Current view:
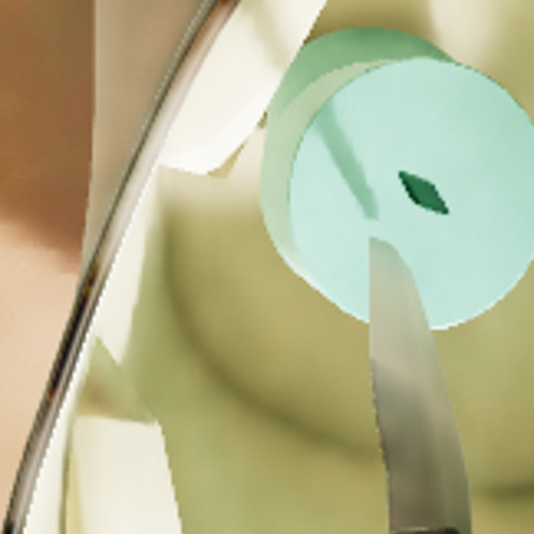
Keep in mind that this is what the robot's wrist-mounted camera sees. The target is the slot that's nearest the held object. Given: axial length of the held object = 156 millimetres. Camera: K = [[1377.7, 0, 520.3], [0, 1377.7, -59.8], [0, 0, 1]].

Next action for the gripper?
Tilt the held object's back end 12° to the right and 3° toward the top of the picture, pivoting on its leading end. Move the held object 0.66 cm to the right and 0.87 cm toward the top of the picture. Then push it straight in.
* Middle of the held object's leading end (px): (389, 249)
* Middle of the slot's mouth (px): (423, 193)
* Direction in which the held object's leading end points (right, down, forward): [-0.12, 0.06, 0.99]
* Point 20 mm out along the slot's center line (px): (455, 202)
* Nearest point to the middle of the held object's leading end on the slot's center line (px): (428, 194)
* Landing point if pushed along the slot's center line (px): (384, 247)
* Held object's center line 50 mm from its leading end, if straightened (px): (475, 291)
